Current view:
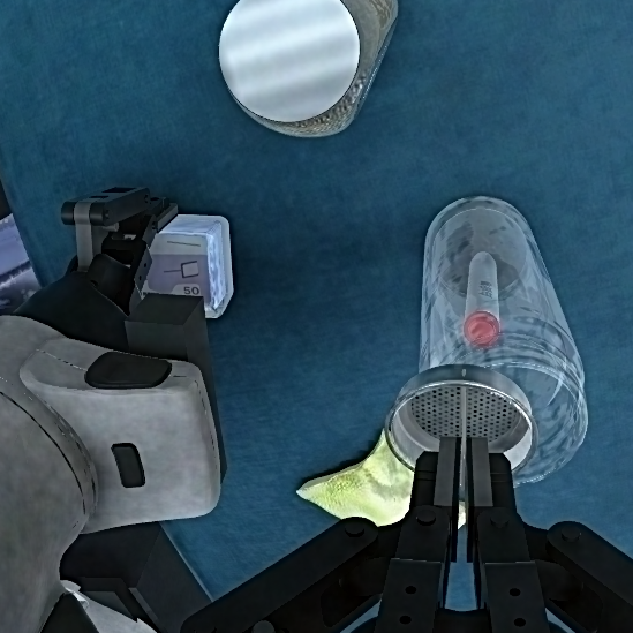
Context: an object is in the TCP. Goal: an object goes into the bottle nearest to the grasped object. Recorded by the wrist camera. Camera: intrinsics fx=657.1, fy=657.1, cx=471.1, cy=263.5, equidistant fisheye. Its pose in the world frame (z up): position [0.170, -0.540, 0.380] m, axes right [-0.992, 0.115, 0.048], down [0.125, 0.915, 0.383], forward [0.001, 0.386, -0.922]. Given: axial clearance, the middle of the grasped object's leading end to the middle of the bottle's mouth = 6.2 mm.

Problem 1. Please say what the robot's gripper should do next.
Swing the object's back end 7 degrees right and 9 degrees to the near side, pivoting on its leading end. Move the object 15 mm right and 16 mm to the far side. Then slide it straight in.
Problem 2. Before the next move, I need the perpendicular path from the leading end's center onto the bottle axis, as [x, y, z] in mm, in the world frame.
[-14.8, 15.7, 0.0]
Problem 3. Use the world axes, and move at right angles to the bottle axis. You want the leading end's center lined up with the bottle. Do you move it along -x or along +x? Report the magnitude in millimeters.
15 mm -x
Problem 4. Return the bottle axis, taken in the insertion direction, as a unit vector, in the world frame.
[0.00, 0.00, -1.00]
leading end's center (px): [463, 409]
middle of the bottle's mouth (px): [508, 429]
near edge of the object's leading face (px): [455, 361]
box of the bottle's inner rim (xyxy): [434, 368, 580, 484]
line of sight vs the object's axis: 45 degrees
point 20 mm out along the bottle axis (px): [514, 464]
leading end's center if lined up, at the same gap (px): [510, 439]
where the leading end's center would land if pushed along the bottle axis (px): [463, 399]
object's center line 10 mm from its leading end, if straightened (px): [464, 427]
